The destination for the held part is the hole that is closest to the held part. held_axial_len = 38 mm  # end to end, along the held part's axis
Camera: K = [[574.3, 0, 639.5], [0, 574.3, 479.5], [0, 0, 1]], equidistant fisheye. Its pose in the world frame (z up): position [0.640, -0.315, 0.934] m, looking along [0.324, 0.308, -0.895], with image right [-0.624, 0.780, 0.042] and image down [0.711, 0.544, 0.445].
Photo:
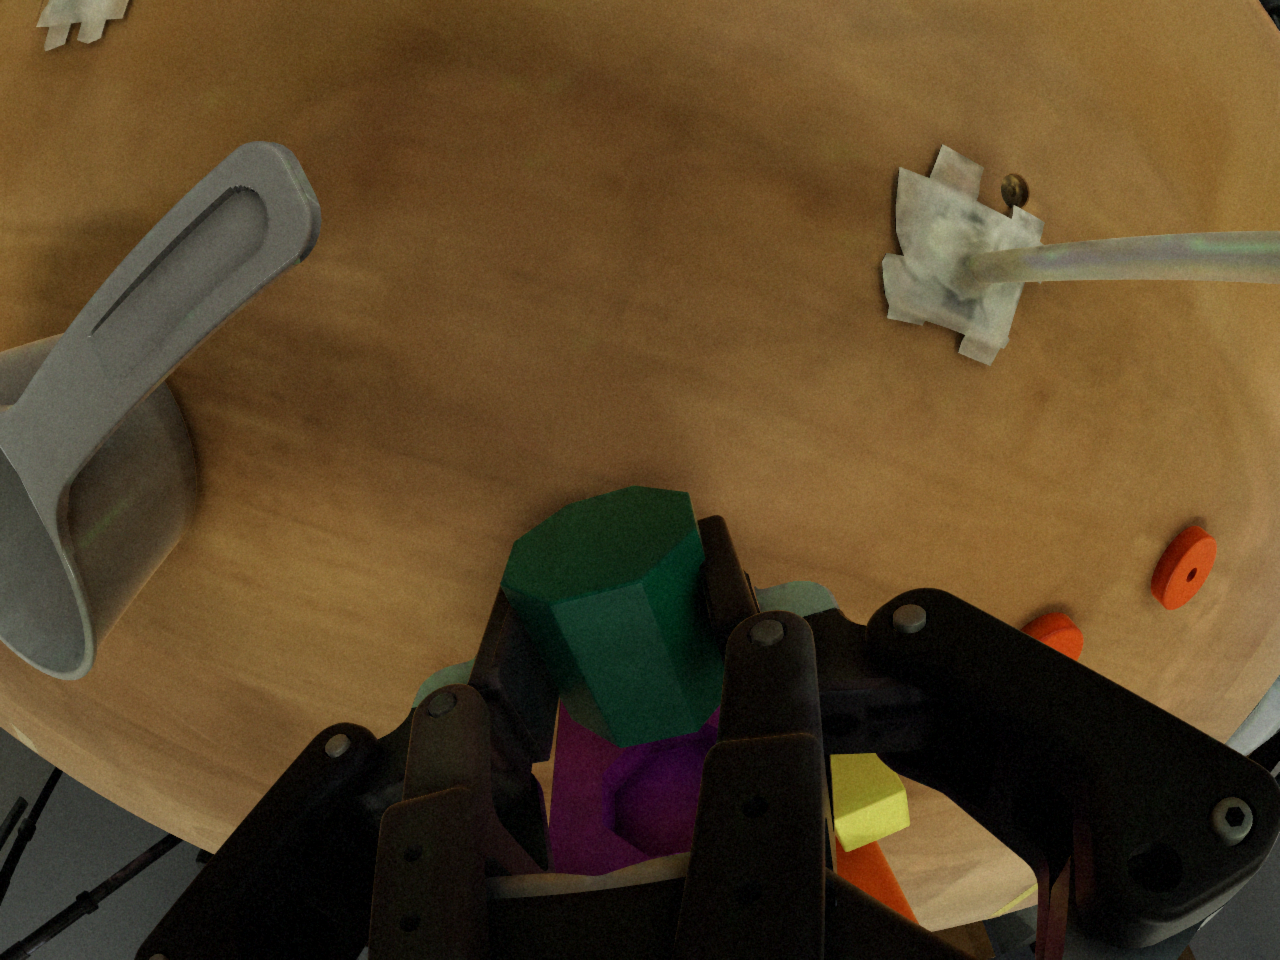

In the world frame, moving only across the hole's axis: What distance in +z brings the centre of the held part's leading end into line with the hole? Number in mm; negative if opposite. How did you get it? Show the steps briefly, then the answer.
Move right ≈ -5.0 mm, along [-0.79, 0.56, -0.24]
Move away from the camera ≈ -8.8 mm, along [0.19, -0.14, -0.97]
z: -5.0 × -0.24 + -8.8 × -0.97 = 9.7 mm
So: 9.7
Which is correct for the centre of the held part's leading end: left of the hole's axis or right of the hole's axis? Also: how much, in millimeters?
right, 5.0 mm
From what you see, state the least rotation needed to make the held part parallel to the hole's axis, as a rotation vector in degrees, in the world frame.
[-3, 2, -1]
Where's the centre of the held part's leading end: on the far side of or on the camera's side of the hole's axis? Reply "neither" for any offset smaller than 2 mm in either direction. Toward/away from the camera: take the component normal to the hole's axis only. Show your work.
Leading end at (654,678), hole at (677,784)
Gap along the axis ≈ 29.3 mm
Pushed straight in, it lands at (684,751)
Its miss has a component of 27.7 px away from the camera
Scale that way ≈ 3.16 px/mm
Offset = 27.7 / 3.16 = 8.8 mm
So: far side
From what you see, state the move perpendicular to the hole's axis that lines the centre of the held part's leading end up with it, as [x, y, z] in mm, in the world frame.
[2.3, -1.6, 9.7]
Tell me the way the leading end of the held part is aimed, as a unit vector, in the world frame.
[0.57, 0.82, 0.06]
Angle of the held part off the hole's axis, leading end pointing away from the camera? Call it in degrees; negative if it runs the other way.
-3
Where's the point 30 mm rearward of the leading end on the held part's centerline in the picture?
(611,569)
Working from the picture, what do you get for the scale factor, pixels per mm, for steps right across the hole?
4.1
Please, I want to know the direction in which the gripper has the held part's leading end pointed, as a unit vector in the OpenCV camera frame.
[0.29, 0.88, 0.39]
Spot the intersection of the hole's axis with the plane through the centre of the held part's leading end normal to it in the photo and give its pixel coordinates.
(644,713)
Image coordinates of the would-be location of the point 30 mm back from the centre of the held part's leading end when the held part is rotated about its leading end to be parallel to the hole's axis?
(612,574)
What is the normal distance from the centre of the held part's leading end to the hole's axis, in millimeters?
10.1 mm
